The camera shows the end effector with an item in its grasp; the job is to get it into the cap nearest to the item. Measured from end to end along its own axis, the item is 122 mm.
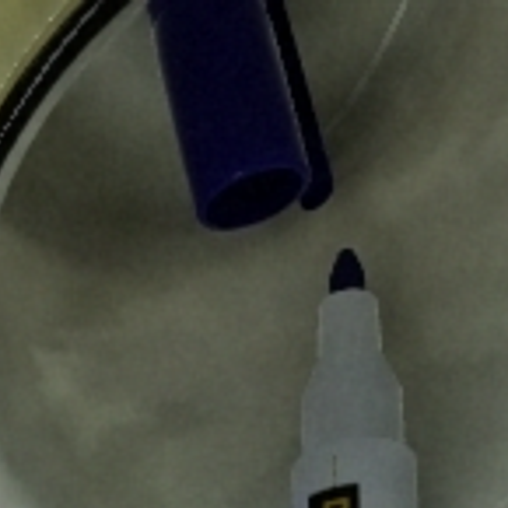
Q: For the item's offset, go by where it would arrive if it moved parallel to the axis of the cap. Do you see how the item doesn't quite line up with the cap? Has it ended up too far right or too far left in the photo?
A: It's ended up too far right.
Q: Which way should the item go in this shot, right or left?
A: It should go left.
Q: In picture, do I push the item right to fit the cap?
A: No
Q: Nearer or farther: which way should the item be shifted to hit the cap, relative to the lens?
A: Farther
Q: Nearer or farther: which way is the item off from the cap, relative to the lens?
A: Nearer
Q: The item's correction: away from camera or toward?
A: Away from the camera.
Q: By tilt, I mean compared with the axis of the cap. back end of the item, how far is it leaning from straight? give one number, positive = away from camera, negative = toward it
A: -12°
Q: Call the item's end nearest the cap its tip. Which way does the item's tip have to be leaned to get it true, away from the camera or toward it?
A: Toward
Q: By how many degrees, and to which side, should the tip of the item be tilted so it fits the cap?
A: 11° to the left
